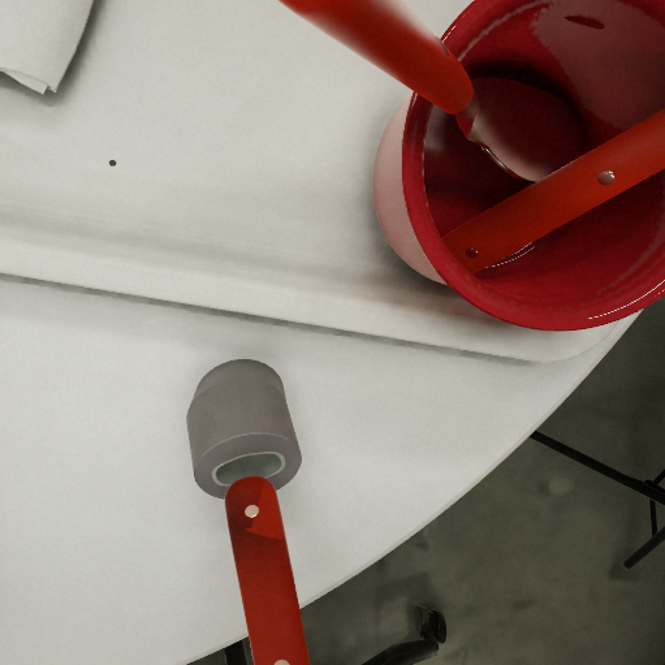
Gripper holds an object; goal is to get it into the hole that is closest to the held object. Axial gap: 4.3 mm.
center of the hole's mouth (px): [248, 469]
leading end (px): [247, 479]
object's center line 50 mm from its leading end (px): [273, 616]
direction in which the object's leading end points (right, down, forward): [-0.18, -0.73, 0.65]
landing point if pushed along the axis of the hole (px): [244, 469]
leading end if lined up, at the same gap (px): [250, 479]
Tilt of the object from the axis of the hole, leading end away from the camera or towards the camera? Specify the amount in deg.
0°
